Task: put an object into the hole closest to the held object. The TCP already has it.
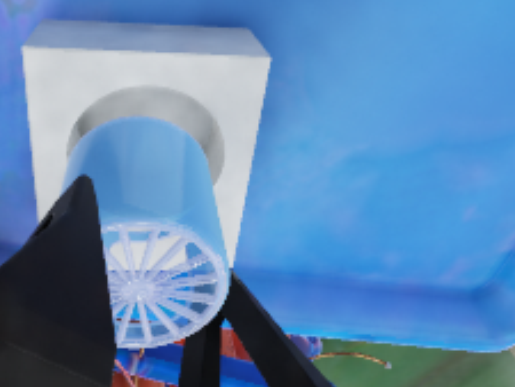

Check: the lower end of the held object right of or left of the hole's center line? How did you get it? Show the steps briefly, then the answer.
Leading end at (138, 179), hole at (146, 158)
Gap along the axis ≈ 1.9 mm
Pushed straight in, it lands at (138, 176)
Its miss has a component of 8.7 px left
Scale that way ≈ 2.56 px/mm
Offset = 8.7 / 2.56 = 3.4 mm
Answer: Left

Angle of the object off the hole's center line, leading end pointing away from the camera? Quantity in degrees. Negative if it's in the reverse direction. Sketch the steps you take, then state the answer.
Leading end at (138, 179)
50 mm back along its center line: (136, 278)
If it were straight, that would be at (138, 278)
The difference has a component of 0.6 px away from the camera
At about 2.45 px/mm, that's 0.6 / 2.45 = 0.2 mm
Its tail end leans asin(0.2 / 50) = 0° that way
Answer: 0

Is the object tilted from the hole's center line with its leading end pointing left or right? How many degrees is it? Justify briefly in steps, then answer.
Leading end at (138, 179)
50 mm back along its center line: (136, 278)
If it were straight, that would be at (138, 278)
The difference has a component of 1.4 px left
At about 3.42 px/mm, that's 1.4 / 3.42 = 0.4 mm
Its tail end leans asin(0.4 / 50) = 0° that way
Answer: 0 degrees

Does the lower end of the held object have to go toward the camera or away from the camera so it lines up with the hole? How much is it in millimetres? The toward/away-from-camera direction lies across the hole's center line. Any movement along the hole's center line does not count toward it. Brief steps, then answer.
Leading end at (138, 179), hole at (146, 158)
Gap along the axis ≈ 1.9 mm
Pushed straight in, it lands at (138, 176)
Its miss has a component of 17.8 px away from the camera
Scale that way ≈ 2.13 px/mm
Offset = 17.8 / 2.13 = 8.4 mm
Answer: Toward, 8.4 mm

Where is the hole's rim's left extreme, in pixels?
(66, 159)

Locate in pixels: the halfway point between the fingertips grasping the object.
(147, 234)

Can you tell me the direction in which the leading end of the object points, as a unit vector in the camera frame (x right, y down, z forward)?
[-0.04, -0.48, 0.88]

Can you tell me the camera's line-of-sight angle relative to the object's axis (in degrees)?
35 degrees

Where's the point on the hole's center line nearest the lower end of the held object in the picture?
(146, 161)
